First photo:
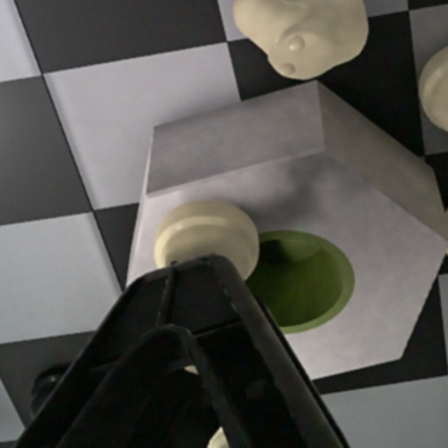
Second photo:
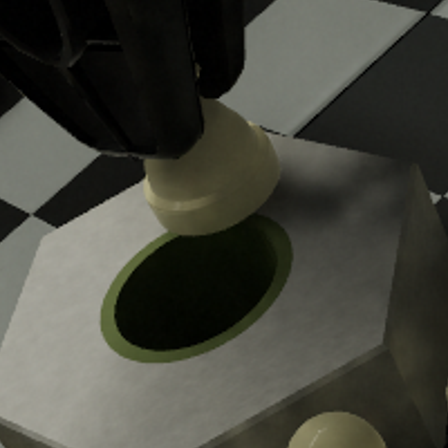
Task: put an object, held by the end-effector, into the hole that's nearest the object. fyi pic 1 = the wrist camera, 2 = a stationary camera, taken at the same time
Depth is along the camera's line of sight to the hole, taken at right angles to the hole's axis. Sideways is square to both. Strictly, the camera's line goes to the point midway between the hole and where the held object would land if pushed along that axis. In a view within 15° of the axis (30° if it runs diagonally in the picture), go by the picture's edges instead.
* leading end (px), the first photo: (207, 238)
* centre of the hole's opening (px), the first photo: (282, 284)
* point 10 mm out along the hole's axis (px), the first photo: (285, 334)
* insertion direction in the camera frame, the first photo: [-0.04, -0.56, 0.83]
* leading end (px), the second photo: (218, 190)
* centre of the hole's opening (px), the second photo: (194, 284)
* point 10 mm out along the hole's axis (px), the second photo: (153, 214)
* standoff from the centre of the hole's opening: 0.0 mm
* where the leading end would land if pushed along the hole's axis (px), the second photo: (219, 190)
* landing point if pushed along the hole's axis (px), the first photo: (207, 237)
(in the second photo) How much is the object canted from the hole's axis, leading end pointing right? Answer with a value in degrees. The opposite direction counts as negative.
0
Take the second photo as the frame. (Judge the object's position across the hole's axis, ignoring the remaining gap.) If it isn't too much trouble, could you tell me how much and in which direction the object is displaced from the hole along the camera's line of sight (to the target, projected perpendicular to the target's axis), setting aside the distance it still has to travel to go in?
13.1 mm away from the camera
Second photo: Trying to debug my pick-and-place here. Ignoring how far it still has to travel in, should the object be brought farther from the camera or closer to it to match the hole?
Closer
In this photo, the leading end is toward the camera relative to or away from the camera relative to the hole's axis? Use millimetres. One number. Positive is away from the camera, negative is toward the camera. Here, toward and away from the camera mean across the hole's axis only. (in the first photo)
-9.8
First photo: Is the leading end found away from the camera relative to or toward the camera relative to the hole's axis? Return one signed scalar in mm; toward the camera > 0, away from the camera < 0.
9.8
